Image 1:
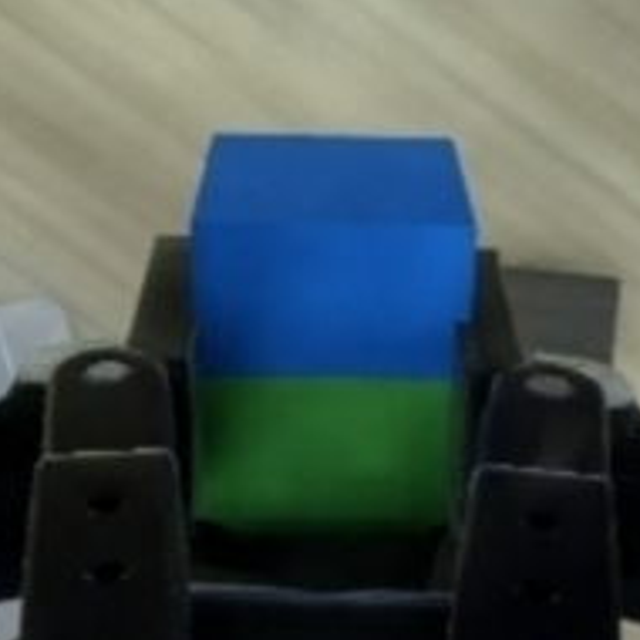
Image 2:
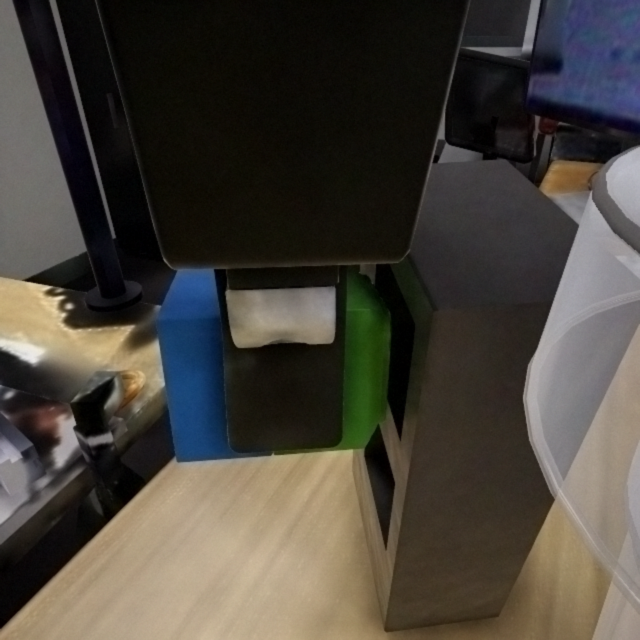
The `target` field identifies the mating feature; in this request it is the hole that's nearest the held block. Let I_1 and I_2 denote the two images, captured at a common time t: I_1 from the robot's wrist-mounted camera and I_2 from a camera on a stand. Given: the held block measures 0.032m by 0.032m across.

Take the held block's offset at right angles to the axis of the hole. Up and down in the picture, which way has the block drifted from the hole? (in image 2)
Down
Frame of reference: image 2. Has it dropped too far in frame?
Yes
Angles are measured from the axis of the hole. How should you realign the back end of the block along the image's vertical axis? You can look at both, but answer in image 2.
Tilt it down
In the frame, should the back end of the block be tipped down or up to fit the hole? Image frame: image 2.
down
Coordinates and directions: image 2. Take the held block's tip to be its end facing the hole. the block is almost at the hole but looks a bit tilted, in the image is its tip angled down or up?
its tip is angled down.
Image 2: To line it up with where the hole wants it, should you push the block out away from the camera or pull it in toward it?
Pull in
